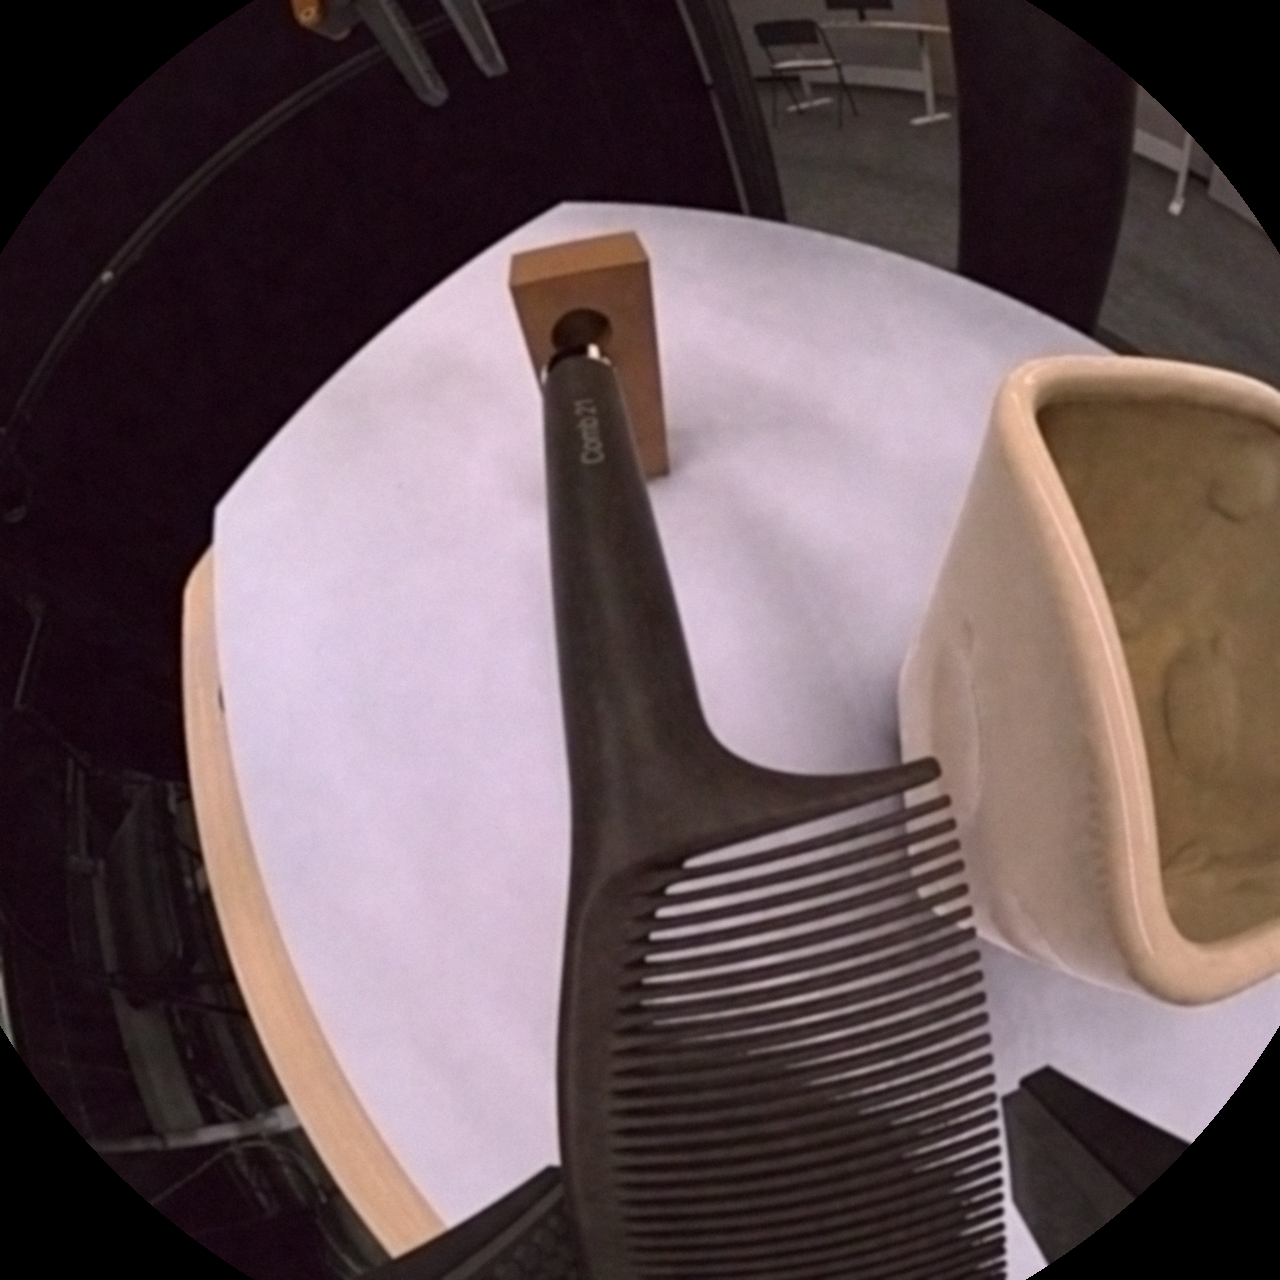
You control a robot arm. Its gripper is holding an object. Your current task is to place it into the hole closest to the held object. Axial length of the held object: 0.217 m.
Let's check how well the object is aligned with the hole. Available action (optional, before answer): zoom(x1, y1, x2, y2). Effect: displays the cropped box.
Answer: zoom(310, 190, 750, 630)
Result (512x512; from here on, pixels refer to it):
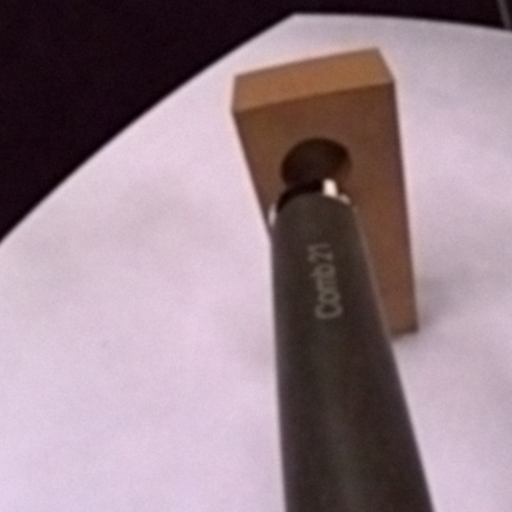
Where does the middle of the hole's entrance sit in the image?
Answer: [316, 168]
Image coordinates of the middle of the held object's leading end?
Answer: [312, 212]
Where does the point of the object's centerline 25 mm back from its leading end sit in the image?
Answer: [321, 273]
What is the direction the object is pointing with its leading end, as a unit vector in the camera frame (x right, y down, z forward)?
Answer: [-0.16, -0.84, 0.52]
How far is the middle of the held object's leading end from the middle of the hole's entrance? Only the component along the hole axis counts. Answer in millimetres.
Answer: 34 mm
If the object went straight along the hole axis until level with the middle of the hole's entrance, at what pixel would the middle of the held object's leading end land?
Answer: [303, 147]
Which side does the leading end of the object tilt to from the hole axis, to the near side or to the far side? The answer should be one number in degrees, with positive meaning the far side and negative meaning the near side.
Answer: 5
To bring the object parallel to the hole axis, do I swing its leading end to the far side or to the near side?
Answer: Near side
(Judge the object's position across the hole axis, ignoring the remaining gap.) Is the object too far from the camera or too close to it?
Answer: Too close to the camera, by 7 mm.
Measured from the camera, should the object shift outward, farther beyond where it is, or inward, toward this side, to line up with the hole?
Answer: Outward
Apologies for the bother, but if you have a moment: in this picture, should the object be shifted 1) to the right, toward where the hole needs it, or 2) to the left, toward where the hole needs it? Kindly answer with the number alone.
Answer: 1
